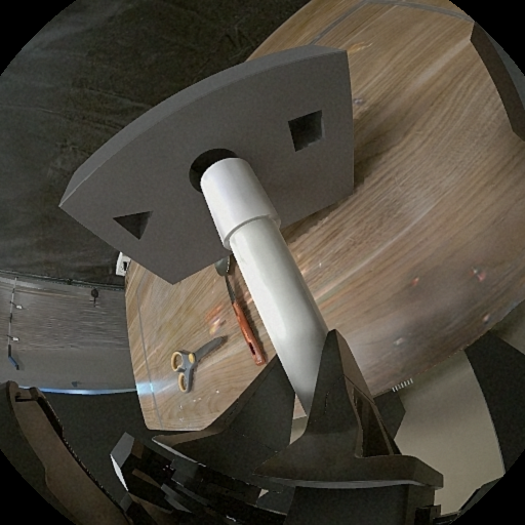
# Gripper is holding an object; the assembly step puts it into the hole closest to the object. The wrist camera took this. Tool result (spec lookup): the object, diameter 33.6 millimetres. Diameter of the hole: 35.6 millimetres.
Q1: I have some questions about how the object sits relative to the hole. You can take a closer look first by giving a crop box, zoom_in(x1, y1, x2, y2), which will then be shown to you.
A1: zoom_in(80, 90, 380, 390)
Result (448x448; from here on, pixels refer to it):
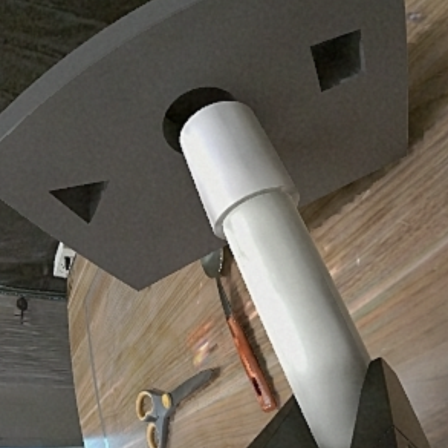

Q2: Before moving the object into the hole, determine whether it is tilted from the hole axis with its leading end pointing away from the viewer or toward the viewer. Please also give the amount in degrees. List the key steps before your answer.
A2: If it were straight, the object would be seen about 36° from end-on
It's seen about 49° from end-on
Its rear end leans 49 - 36 = 13° away from the viewer, so its leading end points toward the viewer
Answer: Toward, 13 deg

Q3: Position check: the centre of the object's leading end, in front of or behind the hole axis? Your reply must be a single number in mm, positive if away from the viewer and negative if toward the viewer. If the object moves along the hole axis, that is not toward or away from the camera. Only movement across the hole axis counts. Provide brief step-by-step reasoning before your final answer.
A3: Leading end at (218, 131), hole at (203, 123)
Gap along the axis ≈ 6.3 mm
Pushed straight in, it lands at (214, 123)
Its miss has a component of 5.0 px away from the viewer
Scale that way ≈ 1.86 px/mm
Offset = 5.0 / 1.86 = 2.7 mm
Answer: 2.7

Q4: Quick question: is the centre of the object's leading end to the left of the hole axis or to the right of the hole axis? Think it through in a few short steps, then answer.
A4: Leading end at (218, 131), hole at (203, 123)
Gap along the axis ≈ 6.3 mm
Pushed straight in, it lands at (214, 123)
Its miss has a component of 10.5 px to the right
Scale that way ≈ 2.31 px/mm
Offset = 10.5 / 2.31 = 4.5 mm
Answer: Right
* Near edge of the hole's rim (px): (188, 91)
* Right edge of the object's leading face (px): (254, 115)
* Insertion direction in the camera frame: [-0.35, -0.78, 0.51]
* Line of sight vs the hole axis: 33 deg
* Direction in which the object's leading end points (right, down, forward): [-0.40, -0.86, 0.30]
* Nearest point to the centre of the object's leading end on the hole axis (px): (206, 131)
